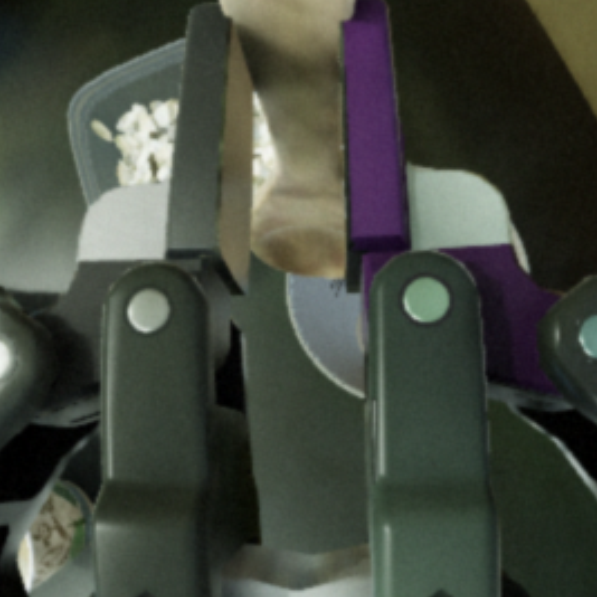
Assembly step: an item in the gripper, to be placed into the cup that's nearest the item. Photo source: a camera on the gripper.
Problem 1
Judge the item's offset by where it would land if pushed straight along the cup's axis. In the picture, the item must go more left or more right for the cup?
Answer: More right

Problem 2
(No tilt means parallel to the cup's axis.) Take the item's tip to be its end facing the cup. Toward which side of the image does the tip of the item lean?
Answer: Left

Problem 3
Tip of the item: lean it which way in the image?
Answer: Right

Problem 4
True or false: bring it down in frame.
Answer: True

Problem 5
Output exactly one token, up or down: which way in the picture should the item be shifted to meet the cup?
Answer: down

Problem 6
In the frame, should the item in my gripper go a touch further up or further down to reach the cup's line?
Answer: down
